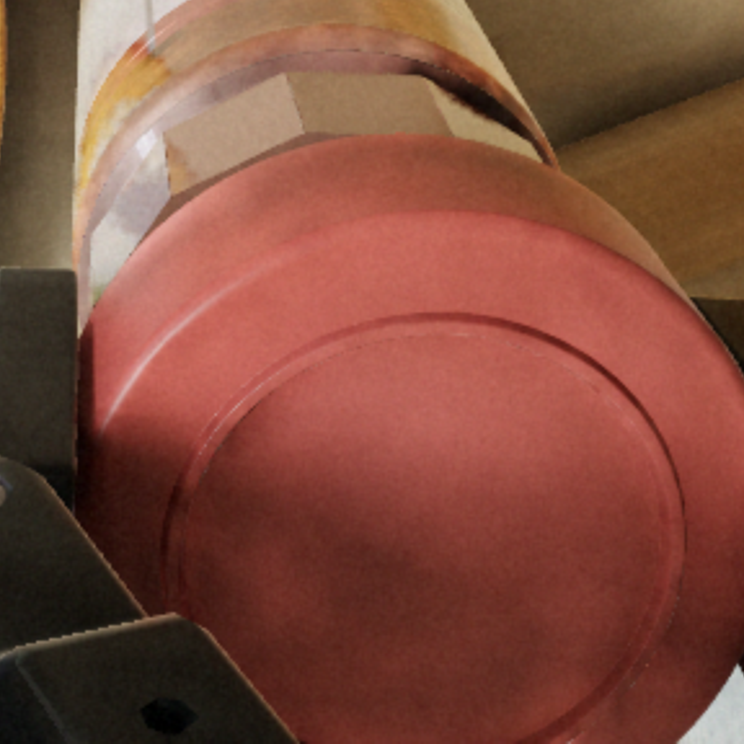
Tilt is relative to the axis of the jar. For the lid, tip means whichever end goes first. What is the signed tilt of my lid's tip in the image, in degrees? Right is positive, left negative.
-2°
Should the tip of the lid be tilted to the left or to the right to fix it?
The tip should be tilted to the right.
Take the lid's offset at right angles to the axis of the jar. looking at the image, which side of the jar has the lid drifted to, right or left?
right
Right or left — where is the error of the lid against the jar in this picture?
Right
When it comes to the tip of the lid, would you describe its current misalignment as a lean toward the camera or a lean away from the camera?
Away
